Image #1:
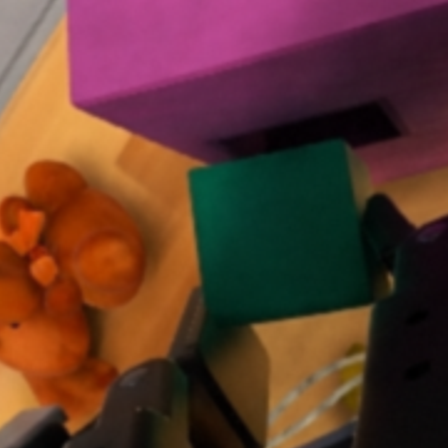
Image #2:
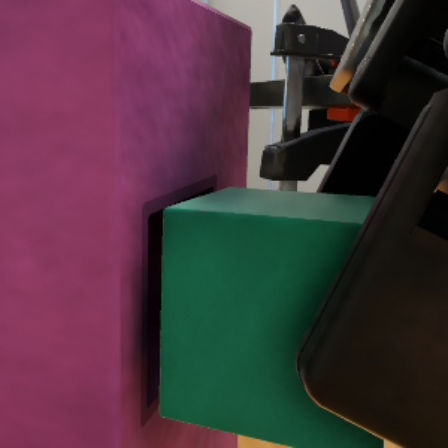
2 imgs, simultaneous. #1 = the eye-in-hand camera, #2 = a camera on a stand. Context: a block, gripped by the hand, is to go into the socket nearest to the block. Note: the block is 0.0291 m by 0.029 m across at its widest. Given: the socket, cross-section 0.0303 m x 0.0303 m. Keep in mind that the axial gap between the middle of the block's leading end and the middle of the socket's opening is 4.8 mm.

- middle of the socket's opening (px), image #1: (316, 139)
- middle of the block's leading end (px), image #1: (284, 168)
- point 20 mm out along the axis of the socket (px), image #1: (335, 238)
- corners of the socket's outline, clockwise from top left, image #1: (216, 141), (376, 101), (402, 135), (269, 167)
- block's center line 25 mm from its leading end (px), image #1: (304, 295)
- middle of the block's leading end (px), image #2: (197, 286)
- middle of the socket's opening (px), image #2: (184, 283)
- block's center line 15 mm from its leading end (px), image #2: (291, 299)
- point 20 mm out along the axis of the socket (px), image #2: (299, 300)
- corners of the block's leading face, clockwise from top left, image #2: (161, 207), (227, 186), (222, 341), (157, 418)
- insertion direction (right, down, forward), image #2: [-0.94, -0.07, 0.34]
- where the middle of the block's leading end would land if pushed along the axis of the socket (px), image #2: (169, 282)
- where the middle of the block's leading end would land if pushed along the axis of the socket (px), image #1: (280, 144)

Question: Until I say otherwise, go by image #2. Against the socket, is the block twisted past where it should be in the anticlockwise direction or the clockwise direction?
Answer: clockwise

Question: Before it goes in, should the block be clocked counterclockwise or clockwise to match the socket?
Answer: counterclockwise

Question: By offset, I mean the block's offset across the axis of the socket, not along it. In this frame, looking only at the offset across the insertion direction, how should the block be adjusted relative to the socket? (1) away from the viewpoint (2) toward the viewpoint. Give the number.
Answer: 1

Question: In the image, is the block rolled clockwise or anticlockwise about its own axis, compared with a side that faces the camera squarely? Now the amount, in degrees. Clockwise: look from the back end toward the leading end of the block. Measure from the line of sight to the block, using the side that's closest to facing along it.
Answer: anticlockwise, 17.8 deg

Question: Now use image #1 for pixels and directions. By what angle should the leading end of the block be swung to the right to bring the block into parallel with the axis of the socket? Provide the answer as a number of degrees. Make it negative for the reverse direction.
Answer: -0.8

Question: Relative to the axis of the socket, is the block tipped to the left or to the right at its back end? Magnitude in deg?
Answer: left, 0.8 deg
